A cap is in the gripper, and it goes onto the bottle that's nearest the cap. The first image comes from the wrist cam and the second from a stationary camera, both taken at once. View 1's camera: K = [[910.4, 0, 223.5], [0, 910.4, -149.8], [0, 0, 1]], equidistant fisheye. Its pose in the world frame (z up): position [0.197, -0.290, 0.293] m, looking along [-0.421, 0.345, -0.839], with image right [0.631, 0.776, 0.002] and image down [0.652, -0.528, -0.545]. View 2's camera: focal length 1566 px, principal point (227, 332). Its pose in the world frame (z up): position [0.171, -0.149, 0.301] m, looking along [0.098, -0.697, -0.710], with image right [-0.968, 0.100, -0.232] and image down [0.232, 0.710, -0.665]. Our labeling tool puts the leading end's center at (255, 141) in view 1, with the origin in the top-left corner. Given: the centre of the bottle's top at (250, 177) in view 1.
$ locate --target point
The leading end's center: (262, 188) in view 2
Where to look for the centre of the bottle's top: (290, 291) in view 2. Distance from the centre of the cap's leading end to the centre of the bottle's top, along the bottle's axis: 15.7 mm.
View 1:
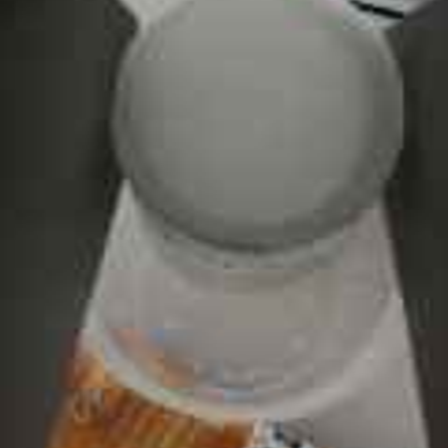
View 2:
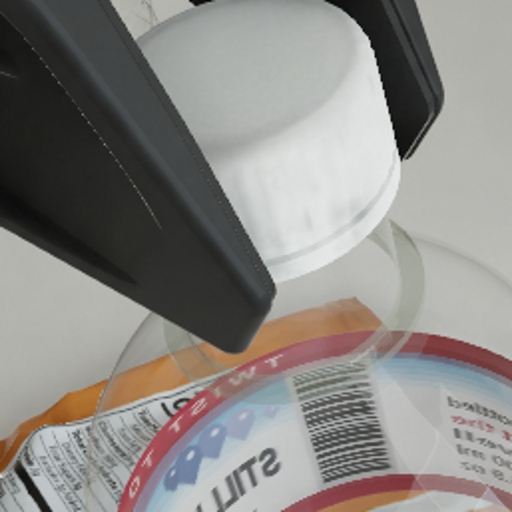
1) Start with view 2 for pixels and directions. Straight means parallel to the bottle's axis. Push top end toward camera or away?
toward
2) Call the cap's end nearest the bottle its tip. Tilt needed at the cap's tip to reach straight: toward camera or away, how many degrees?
Away, 2°
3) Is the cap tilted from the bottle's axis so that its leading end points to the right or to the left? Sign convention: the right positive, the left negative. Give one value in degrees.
1
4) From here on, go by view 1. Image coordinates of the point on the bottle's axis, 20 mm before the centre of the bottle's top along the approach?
(256, 136)
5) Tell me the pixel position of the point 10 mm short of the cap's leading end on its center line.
(258, 118)
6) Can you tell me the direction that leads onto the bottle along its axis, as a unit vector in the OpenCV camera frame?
[0.00, 0.54, 0.84]
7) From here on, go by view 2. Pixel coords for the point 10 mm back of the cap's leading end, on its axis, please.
(239, 112)
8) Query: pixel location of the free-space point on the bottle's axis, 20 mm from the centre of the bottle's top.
(249, 154)
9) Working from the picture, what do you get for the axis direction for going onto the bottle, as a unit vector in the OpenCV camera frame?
[0.23, 0.66, 0.71]
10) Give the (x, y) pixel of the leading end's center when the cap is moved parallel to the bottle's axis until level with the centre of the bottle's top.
(293, 293)
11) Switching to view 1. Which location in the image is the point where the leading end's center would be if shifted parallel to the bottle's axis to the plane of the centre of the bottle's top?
(251, 173)
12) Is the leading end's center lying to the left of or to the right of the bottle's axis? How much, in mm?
0.1 mm right
